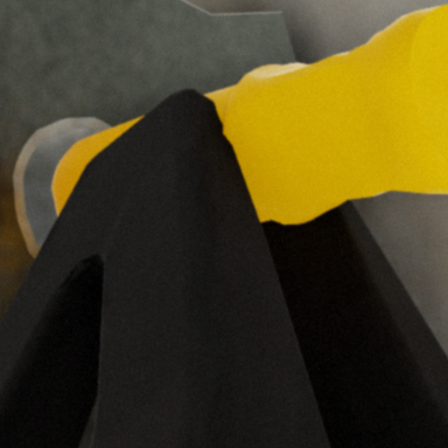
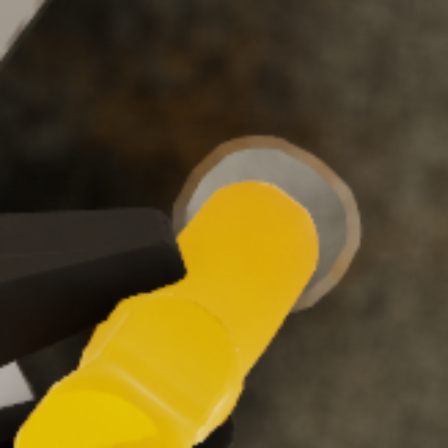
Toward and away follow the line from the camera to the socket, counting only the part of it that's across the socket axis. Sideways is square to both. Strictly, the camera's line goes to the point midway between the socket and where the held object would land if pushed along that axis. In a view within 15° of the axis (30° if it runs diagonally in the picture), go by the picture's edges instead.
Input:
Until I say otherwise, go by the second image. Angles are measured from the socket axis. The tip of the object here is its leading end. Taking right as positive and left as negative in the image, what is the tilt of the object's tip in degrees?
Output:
3.9°
